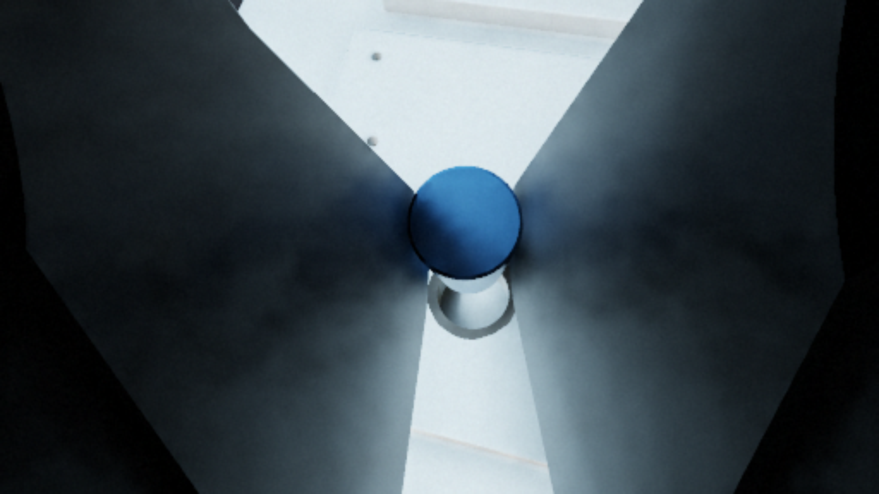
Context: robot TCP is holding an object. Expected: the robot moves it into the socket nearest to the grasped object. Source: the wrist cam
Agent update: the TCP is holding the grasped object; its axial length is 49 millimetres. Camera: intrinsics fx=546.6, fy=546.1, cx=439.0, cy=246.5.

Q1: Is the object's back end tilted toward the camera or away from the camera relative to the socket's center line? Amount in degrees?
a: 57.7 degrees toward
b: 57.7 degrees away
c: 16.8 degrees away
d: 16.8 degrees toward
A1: d
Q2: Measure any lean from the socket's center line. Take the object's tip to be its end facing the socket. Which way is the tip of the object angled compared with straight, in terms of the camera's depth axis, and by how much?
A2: Away from the camera, 16.8°
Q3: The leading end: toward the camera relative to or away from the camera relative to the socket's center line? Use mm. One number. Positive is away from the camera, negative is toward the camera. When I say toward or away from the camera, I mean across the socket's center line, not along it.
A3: +4.6
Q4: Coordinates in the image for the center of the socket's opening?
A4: (473, 293)
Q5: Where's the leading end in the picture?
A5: (469, 258)
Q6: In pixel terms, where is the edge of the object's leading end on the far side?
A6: (465, 224)
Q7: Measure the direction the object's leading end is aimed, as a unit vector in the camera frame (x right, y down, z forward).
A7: [0.07, 0.12, 0.99]
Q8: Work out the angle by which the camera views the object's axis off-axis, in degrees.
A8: 5.8
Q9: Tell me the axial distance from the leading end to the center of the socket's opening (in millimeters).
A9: 10.9
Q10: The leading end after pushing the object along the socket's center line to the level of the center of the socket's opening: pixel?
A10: (471, 275)
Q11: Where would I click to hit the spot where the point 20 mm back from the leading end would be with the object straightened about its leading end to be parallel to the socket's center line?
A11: (465, 218)
